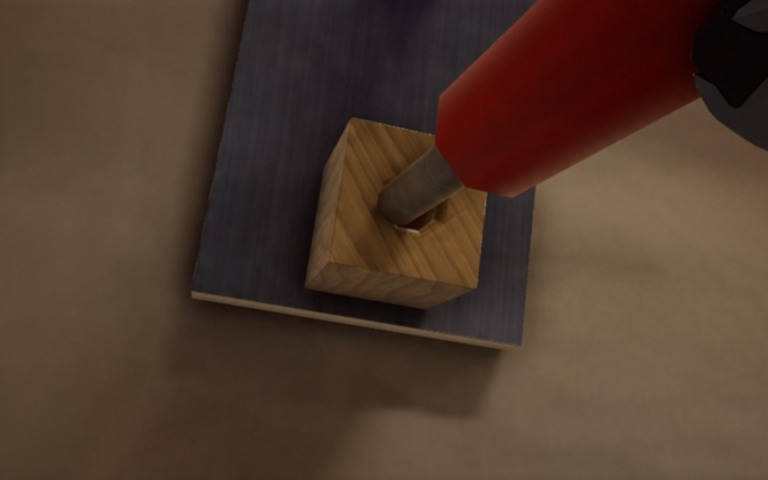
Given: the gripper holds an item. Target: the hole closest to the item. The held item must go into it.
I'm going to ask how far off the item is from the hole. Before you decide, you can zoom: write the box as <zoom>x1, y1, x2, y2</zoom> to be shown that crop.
<zoom>290, 130, 480, 320</zoom>
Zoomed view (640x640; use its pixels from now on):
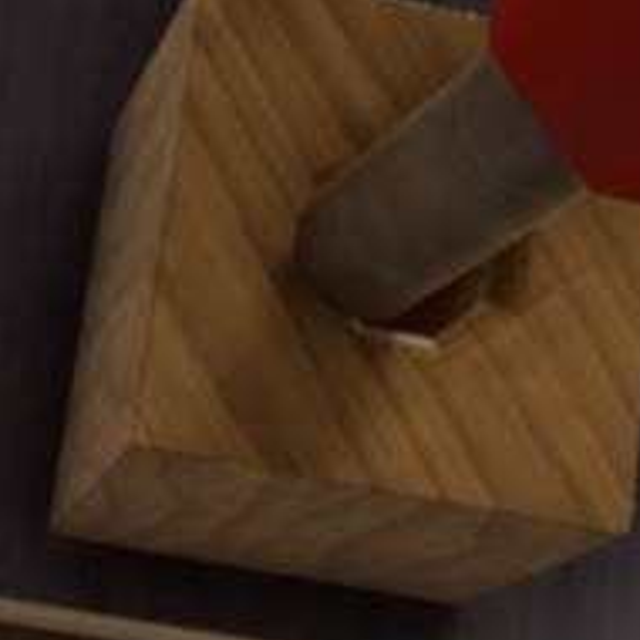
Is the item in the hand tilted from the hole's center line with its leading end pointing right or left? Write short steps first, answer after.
Leading end at (360, 251)
30 mm back along its center line: (578, 92)
If it were straight, that would be at (521, 91)
The difference has a component of 58.8 px right
At about 20.29 px/mm, that's 58.8 / 20.29 = 2.9 mm
Its rear end leans asin(2.9 / 30) = 6° that way, so its leading end points left
Answer: left
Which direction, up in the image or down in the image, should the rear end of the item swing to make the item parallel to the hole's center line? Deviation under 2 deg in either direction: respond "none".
none
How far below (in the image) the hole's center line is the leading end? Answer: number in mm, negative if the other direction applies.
1.0
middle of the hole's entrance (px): (417, 244)
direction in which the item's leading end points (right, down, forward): [-0.33, 0.21, 0.92]
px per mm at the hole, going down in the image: 16.4
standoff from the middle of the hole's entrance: 1.0 mm
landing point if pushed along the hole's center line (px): (356, 255)
